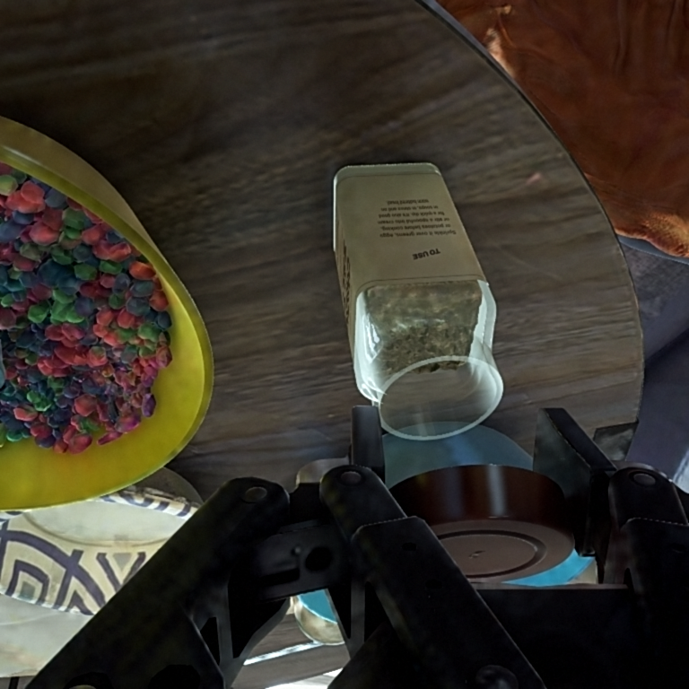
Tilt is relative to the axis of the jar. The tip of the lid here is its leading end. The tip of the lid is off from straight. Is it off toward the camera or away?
toward
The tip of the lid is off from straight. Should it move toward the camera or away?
away
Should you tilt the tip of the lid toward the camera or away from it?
away
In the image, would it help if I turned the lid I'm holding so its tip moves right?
No
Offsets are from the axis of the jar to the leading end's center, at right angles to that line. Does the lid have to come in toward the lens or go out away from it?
out
